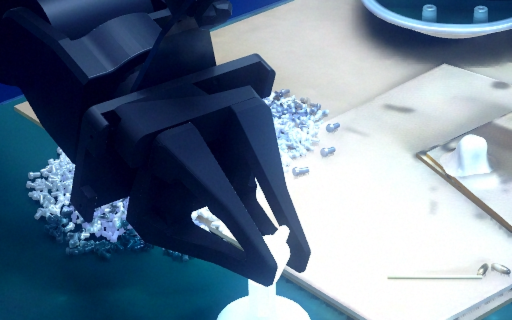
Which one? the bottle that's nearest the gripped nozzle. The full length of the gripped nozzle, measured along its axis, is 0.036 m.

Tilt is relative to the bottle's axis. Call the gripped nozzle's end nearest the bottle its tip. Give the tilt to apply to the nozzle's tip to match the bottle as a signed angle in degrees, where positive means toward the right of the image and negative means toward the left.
+19°
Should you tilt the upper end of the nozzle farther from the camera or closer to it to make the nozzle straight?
farther
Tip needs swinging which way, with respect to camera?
Toward the camera.
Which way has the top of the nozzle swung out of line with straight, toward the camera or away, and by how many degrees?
Toward the camera, 25°
